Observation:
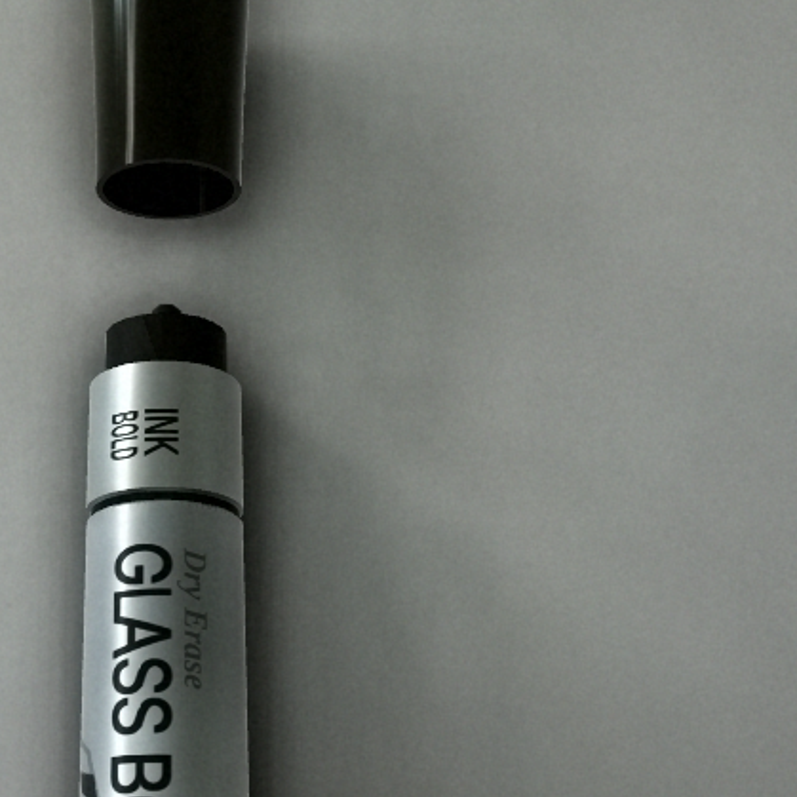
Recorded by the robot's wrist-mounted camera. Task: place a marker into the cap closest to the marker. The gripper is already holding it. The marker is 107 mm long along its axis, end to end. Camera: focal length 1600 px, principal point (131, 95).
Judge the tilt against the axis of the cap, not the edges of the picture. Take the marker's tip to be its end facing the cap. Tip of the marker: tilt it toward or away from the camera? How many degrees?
Toward, 3°

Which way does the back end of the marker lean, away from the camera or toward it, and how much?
Toward the camera, 3 degrees.

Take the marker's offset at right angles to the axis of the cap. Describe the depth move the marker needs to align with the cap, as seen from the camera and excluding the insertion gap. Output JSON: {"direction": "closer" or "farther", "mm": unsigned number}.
{"direction": "closer", "mm": 4.8}

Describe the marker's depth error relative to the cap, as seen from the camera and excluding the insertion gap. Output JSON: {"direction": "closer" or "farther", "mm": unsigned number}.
{"direction": "farther", "mm": 4.8}
